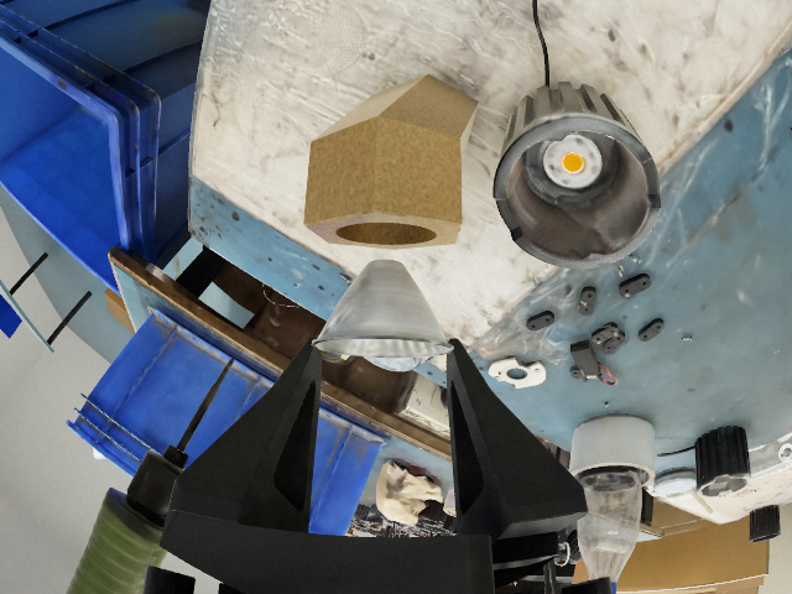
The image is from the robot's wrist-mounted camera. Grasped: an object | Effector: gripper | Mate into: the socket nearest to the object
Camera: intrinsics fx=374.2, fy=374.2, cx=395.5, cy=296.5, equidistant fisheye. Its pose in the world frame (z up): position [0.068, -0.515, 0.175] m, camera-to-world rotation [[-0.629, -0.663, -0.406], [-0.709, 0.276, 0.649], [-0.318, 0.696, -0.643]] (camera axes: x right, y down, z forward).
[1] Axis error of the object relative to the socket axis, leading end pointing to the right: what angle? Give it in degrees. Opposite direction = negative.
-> 1
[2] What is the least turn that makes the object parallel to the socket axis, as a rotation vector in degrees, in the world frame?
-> [-8, -9, -4]
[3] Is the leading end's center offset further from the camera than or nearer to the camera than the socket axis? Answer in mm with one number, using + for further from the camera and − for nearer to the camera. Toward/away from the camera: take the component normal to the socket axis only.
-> 1.6
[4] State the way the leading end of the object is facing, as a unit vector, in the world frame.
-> [0.51, -0.11, -0.85]
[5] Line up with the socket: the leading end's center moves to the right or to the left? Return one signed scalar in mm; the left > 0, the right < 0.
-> 0.2
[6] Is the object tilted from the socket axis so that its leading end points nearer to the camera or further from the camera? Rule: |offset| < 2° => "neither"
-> further
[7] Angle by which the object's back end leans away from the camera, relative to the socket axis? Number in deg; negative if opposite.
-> -12
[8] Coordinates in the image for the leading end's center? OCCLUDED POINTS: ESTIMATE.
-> [385, 265]
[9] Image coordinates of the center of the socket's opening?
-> [386, 235]
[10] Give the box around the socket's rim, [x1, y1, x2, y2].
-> [335, 222, 436, 244]
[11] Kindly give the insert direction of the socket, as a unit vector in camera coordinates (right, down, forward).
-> [0.03, -1.00, 0.05]
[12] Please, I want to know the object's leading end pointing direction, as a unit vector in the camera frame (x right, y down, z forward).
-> [0.03, -0.96, 0.27]
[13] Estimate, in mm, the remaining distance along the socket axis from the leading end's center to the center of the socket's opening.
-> 11.3 mm
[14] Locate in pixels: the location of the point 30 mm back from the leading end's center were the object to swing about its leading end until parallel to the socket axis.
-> [383, 347]
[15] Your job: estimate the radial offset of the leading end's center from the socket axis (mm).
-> 1.6 mm
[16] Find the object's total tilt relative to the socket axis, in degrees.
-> 12°
